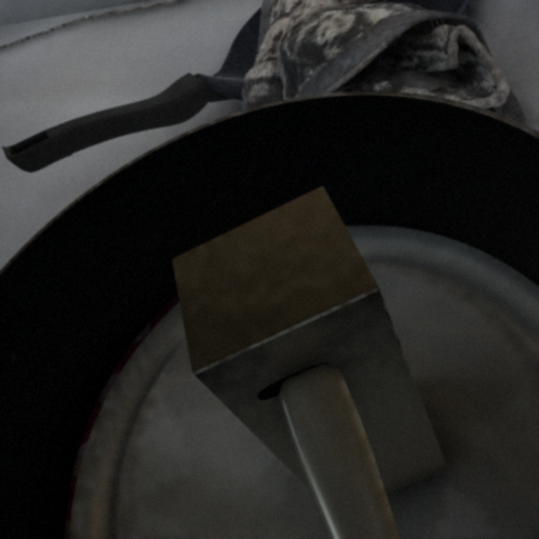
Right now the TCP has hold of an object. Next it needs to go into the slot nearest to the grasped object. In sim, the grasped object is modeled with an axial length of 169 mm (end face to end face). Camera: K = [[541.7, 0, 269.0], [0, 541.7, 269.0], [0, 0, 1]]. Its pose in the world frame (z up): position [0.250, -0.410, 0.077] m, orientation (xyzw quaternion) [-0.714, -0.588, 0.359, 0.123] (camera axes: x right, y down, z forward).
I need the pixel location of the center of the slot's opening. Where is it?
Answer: (293, 381)
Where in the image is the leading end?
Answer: (305, 373)
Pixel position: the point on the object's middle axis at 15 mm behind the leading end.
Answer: (328, 438)
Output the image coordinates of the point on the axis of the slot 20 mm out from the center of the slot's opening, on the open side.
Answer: (320, 462)
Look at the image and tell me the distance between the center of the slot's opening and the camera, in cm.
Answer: 12.5 cm
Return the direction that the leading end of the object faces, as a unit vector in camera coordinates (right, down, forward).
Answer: [-0.28, -0.76, 0.59]
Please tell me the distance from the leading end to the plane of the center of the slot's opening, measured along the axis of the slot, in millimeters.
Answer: 2.0
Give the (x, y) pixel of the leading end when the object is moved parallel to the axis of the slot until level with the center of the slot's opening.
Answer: (302, 365)
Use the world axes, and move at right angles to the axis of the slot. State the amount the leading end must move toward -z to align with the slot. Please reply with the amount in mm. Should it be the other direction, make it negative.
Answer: 4.2
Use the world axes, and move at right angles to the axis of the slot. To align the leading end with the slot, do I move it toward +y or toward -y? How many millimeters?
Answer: 3.7 mm -y
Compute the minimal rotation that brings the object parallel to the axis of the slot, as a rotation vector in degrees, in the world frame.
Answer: [2, -8, 1]
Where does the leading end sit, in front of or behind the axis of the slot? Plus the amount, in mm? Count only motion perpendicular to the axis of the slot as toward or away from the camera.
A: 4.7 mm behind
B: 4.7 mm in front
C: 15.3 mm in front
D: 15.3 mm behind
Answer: B
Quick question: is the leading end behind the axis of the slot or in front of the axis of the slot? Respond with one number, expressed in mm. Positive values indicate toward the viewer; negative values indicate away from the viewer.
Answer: 4.7
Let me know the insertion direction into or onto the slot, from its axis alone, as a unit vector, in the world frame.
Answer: [-0.98, -0.21, 0.00]
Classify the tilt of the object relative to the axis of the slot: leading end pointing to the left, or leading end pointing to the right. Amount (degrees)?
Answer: 0°
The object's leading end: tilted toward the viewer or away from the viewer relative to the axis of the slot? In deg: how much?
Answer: 8° toward
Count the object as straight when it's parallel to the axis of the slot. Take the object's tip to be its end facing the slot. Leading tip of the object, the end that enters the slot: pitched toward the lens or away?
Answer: Toward the lens
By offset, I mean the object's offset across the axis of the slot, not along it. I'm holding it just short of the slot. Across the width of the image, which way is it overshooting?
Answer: To the right.
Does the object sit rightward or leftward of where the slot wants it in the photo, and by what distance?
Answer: Rightward, 3.0 mm
